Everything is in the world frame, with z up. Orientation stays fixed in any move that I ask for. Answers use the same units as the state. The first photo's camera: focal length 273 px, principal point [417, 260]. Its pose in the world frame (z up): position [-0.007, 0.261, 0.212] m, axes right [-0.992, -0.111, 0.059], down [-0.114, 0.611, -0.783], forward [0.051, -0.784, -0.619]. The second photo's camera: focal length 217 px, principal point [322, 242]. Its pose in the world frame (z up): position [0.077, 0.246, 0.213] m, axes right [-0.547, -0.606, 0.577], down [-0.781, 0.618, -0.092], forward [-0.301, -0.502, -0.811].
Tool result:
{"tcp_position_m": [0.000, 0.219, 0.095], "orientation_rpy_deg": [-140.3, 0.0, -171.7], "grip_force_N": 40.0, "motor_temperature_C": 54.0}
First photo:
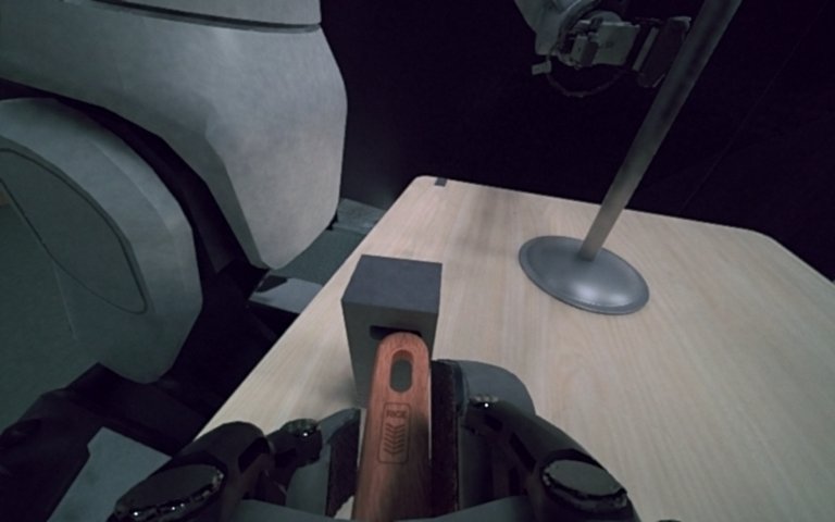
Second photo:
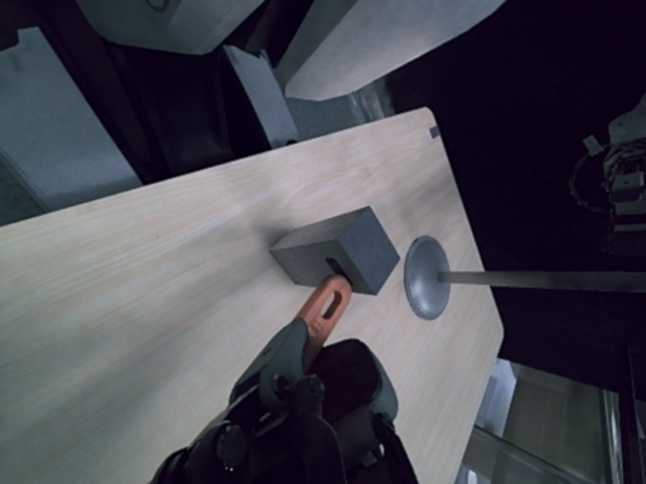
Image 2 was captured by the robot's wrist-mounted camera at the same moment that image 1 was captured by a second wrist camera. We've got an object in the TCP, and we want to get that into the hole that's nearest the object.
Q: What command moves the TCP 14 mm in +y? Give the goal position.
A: [0.000, 0.233, 0.095]
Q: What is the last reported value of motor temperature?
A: 54.0 C
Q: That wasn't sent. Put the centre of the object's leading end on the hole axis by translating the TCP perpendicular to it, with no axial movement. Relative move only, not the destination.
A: [0.005, 0.000, -0.003]
